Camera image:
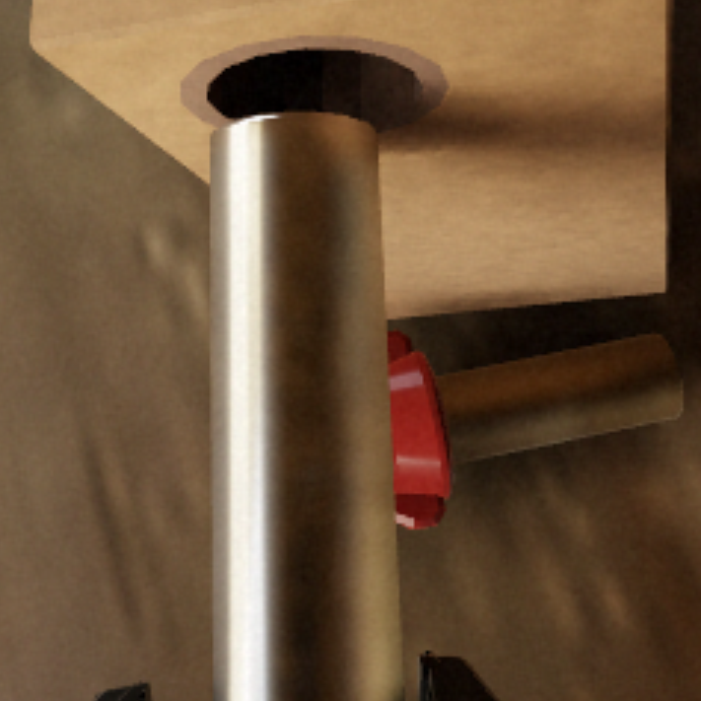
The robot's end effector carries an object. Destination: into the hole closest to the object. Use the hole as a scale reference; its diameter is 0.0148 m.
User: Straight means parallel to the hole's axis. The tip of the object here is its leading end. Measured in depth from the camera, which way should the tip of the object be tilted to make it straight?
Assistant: Away from the camera

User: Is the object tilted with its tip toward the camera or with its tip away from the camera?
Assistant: It's tilted 6.4° with its tip toward the camera.

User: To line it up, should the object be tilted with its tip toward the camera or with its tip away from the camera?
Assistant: Tilt it 6.4° with its tip away from the camera.

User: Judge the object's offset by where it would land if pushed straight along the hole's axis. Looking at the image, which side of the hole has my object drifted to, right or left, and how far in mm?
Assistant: Left, 1.6 mm

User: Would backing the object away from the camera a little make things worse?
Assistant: Yes

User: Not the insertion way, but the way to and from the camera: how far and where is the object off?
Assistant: 2.6 mm too far from the camera
